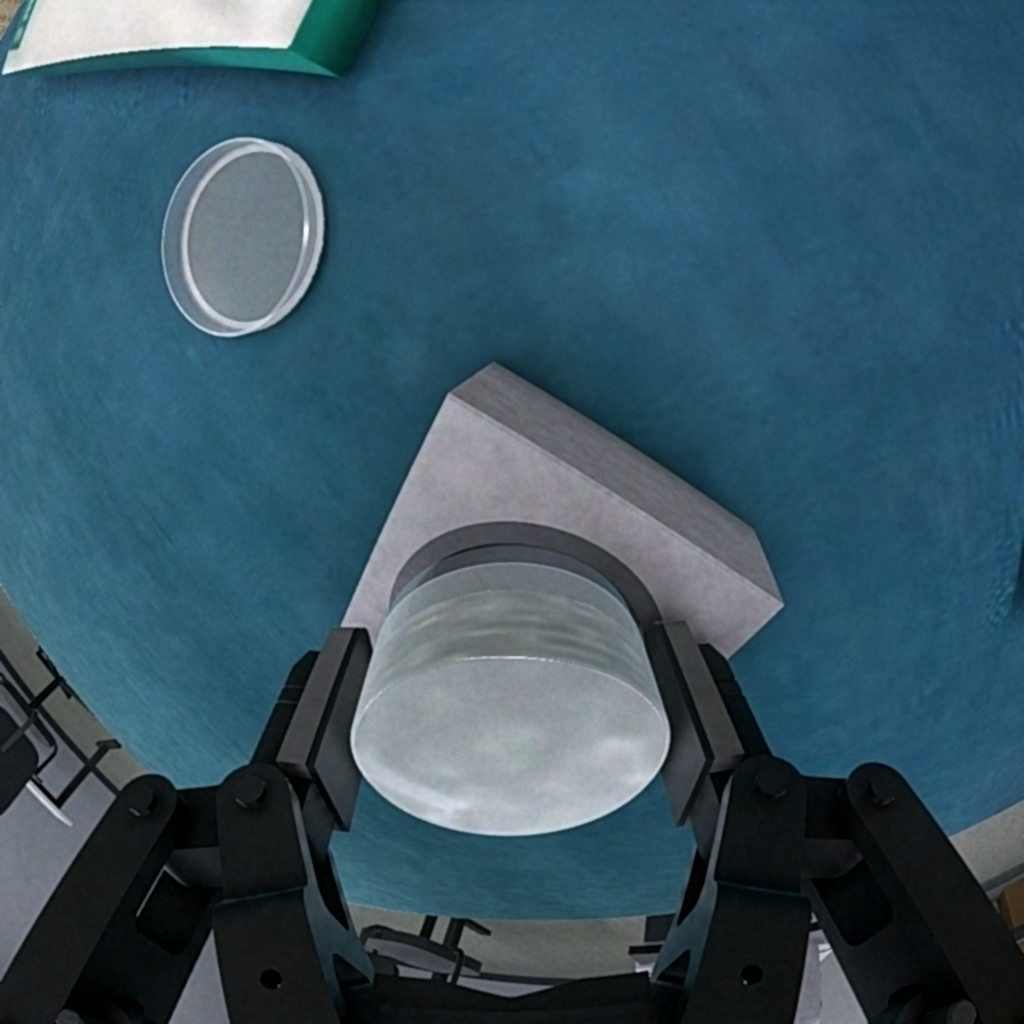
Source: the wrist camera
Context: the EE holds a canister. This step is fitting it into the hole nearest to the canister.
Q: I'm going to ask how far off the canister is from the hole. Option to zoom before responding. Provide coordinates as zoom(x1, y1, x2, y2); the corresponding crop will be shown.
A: zoom(270, 340, 770, 840)
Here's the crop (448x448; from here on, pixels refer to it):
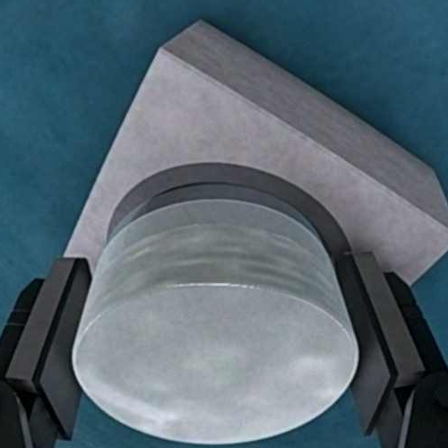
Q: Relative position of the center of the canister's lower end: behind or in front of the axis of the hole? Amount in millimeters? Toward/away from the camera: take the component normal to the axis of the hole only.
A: 4.3 mm in front
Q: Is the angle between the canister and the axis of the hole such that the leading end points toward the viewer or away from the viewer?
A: Away
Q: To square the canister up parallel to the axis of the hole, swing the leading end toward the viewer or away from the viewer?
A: Toward
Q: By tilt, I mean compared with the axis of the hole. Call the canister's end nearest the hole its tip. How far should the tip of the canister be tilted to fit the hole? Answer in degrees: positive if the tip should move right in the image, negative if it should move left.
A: +13°
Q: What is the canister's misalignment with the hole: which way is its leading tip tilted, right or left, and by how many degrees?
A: Left, 13 degrees
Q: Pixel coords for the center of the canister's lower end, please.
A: (214, 281)
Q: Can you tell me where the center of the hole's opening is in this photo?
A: (225, 275)
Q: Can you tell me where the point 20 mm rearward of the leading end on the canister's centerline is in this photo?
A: (215, 343)
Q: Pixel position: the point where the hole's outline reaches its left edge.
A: (123, 242)
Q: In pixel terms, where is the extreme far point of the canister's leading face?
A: (194, 349)
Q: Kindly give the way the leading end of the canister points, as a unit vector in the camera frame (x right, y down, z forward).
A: [-0.01, -0.45, 0.89]
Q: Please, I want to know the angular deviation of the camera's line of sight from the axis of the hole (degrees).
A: 43
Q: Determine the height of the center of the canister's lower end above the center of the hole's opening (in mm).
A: 7.6
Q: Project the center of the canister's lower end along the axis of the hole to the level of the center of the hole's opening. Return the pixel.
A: (220, 261)
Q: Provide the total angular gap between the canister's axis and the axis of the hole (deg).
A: 13
